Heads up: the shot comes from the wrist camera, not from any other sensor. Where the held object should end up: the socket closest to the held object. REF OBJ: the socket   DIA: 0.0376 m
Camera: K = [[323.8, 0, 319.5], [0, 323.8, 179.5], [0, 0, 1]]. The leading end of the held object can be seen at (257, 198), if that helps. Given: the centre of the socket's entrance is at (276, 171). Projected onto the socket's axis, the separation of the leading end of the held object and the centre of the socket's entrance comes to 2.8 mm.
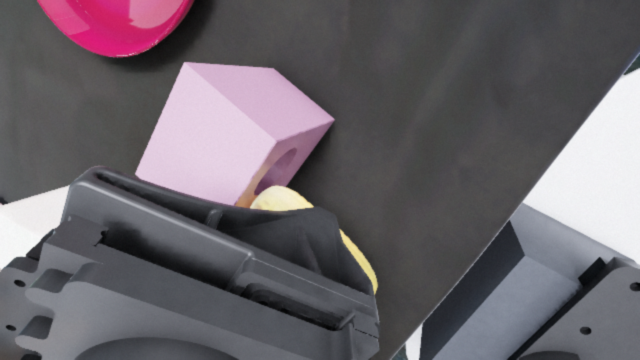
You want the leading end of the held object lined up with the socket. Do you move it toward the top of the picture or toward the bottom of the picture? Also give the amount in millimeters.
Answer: 18.8 mm up
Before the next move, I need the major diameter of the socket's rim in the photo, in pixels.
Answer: 63
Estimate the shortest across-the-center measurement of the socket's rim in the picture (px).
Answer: 13
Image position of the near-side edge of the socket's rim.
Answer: (271, 165)
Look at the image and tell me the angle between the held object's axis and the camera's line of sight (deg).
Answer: 78
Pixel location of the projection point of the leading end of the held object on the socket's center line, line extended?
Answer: (279, 174)
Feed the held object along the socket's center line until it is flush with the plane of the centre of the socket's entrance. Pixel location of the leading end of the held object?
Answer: (253, 195)
